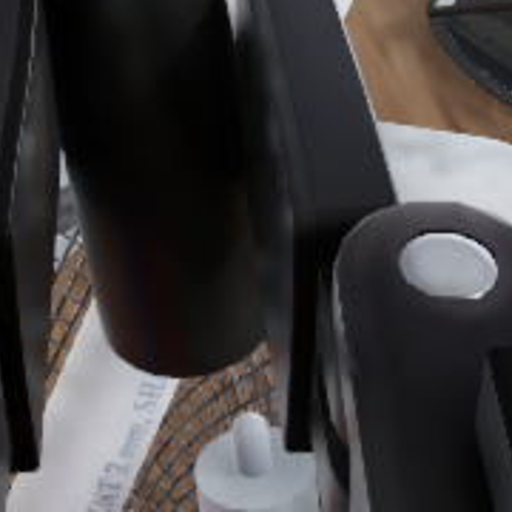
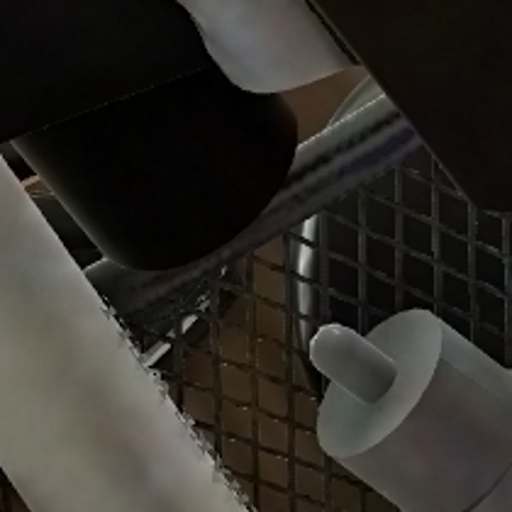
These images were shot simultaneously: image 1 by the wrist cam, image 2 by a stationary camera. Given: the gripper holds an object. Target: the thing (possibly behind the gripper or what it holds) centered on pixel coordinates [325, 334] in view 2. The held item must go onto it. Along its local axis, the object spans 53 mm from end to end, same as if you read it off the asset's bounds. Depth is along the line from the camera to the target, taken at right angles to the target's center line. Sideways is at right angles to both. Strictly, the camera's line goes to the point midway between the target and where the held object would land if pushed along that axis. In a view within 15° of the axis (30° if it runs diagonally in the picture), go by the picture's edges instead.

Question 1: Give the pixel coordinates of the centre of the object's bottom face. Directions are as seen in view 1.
[189, 305]

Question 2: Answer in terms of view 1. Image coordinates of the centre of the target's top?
[250, 421]

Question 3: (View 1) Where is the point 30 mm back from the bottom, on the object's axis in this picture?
[145, 73]

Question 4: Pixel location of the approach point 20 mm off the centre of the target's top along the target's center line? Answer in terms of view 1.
[246, 314]

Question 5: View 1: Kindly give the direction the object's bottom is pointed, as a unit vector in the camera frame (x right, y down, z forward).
[0.13, 0.83, 0.55]

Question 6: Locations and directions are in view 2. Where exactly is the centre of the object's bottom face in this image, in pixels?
[196, 178]

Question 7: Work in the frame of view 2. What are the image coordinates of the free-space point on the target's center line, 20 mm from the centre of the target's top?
[216, 160]

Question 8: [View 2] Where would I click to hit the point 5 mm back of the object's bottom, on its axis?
[162, 137]

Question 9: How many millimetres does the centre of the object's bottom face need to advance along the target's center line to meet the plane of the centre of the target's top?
23 mm

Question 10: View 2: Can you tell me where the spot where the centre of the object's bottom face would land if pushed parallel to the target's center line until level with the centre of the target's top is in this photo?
[326, 383]

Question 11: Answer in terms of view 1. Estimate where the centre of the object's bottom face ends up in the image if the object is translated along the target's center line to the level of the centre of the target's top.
[199, 433]

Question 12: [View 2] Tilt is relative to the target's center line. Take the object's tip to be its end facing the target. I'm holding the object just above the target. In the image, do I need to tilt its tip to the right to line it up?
No

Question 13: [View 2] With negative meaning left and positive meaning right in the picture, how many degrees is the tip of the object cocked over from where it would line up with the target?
7°

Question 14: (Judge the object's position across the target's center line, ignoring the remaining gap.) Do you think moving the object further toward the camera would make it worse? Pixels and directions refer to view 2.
Yes

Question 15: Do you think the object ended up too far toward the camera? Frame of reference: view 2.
Yes

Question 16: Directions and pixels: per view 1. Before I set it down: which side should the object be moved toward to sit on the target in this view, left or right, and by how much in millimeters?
Right, 6 millimeters

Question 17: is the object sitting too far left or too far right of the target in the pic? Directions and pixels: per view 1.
too far left
